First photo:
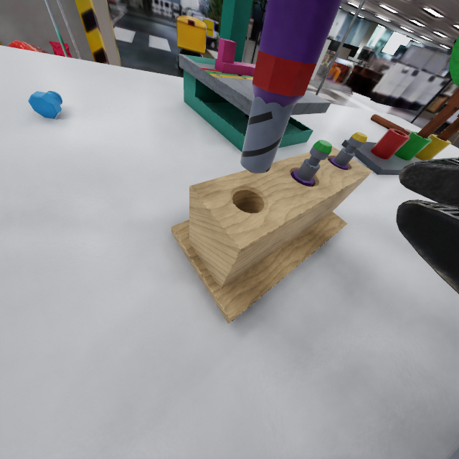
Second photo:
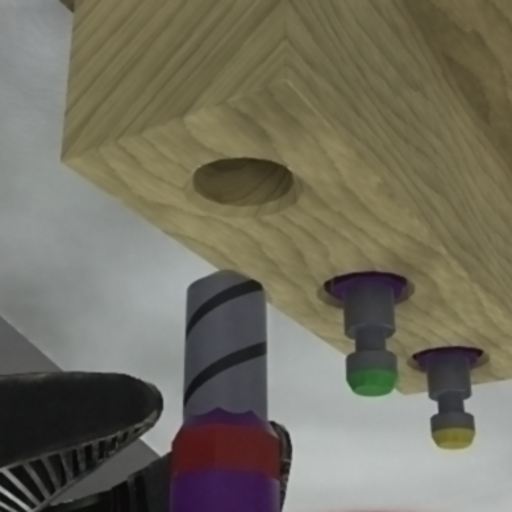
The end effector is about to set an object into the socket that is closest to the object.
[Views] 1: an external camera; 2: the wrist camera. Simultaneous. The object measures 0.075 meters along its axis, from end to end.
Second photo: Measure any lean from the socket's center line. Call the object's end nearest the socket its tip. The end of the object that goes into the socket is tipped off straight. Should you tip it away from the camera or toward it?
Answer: toward
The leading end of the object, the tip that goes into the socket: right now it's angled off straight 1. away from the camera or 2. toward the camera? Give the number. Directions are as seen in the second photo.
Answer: 1
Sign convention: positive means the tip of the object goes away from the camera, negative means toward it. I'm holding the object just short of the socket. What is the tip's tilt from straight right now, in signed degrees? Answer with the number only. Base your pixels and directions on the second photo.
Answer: 3
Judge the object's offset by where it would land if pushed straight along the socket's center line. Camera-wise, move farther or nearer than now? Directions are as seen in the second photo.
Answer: Farther
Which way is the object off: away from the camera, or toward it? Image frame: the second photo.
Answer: toward
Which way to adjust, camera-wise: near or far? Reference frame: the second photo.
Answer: Far.
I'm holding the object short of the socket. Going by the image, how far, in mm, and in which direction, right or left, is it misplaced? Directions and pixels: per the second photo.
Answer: 2 mm, left
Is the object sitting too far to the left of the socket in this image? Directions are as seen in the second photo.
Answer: Yes
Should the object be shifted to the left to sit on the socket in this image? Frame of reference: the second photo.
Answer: No
